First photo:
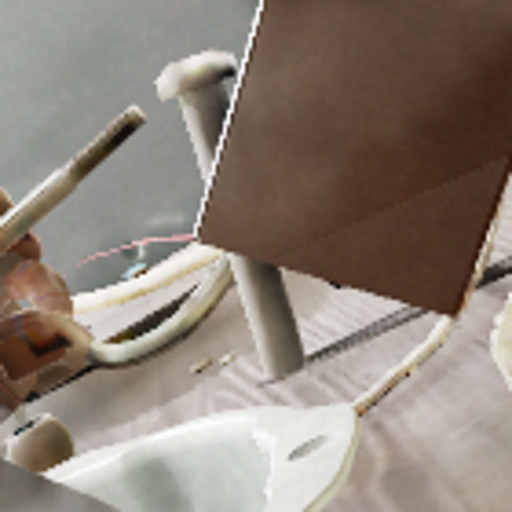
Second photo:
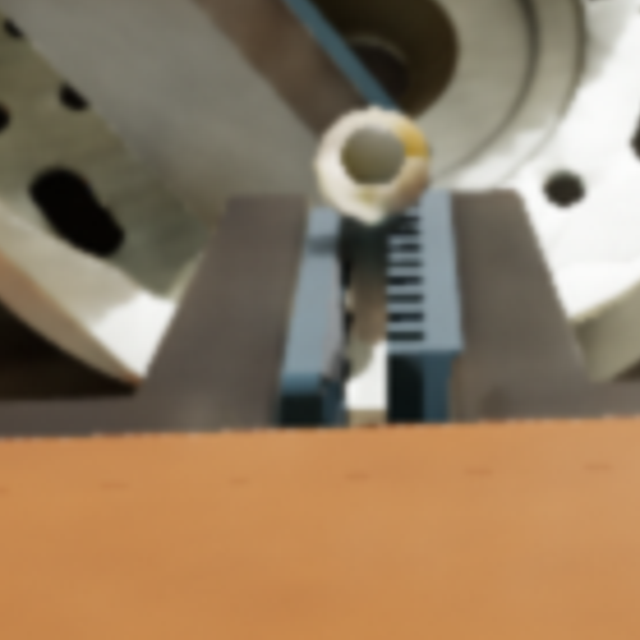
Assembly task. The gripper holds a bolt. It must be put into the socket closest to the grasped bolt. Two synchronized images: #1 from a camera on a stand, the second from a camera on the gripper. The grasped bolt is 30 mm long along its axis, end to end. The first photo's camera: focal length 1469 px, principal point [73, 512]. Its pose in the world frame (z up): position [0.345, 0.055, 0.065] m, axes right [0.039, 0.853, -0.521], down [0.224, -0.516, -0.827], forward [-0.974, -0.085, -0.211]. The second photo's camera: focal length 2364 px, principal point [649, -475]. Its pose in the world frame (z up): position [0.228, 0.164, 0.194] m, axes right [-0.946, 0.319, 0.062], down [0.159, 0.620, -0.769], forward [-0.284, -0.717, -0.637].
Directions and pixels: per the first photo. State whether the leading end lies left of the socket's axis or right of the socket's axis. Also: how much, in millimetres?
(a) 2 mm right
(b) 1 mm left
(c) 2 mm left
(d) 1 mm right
a

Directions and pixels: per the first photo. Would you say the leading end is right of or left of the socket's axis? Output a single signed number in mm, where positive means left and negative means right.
-2

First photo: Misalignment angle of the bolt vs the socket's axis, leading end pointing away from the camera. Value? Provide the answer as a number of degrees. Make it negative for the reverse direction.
1.7

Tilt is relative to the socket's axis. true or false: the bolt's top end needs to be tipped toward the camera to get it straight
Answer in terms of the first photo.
false

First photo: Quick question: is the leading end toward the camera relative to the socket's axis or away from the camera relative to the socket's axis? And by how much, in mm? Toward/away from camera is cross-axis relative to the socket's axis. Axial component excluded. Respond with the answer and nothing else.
away, 2 mm

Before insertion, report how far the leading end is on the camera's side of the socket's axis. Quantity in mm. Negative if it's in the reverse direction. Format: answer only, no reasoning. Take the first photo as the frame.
-2

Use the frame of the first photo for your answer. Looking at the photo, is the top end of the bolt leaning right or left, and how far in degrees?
Right, 12.3°

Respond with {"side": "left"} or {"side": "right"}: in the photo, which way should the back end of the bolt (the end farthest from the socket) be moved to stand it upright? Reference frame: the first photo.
{"side": "left"}
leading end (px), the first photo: [288, 371]
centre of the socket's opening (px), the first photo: [309, 447]
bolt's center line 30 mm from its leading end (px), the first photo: [191, 59]
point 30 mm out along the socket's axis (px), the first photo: [147, 169]
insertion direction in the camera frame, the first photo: [0.52, 0.83, 0.21]
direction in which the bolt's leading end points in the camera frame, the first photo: [0.33, 0.91, 0.27]
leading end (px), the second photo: [376, 319]
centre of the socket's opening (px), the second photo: [342, 353]
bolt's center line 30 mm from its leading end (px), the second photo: [372, 156]
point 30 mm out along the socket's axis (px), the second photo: [333, 114]
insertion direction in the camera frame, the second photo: [-0.06, 0.77, 0.64]
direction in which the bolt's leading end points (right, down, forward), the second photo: [-0.08, 0.61, 0.79]
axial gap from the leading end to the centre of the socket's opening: 7 mm
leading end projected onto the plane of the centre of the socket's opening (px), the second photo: [377, 369]
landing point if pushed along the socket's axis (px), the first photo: [323, 432]
